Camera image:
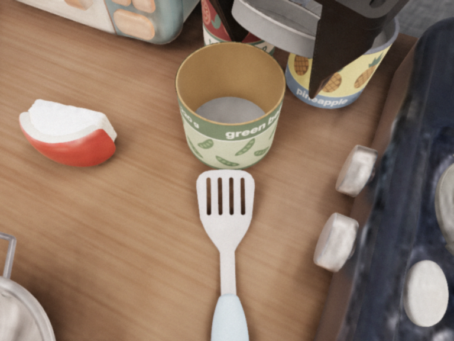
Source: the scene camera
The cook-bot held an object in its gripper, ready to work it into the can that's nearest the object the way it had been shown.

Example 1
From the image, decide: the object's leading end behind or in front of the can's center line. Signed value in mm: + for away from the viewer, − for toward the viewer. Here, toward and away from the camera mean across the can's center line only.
24.7

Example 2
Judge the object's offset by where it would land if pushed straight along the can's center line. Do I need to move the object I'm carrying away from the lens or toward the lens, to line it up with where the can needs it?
I need to move it toward the lens.

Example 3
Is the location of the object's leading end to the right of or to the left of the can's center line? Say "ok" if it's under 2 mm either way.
Right

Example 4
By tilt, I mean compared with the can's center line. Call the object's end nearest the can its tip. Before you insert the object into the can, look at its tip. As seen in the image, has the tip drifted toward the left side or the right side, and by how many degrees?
The left side, 16 degrees

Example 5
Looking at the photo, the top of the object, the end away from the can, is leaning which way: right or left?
right

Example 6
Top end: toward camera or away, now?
away

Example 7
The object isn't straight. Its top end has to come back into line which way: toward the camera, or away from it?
toward
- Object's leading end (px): [280, 31]
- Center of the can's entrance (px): [230, 80]
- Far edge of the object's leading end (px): [275, 16]
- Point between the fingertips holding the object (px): [275, 62]
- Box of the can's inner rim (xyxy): [177, 43, 283, 122]
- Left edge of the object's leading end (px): [231, 10]
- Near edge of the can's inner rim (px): [223, 123]
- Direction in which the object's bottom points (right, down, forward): [-0.33, 0.69, 0.65]
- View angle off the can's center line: 44 degrees
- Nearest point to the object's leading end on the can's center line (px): [231, 59]
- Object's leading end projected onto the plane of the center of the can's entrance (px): [276, 53]
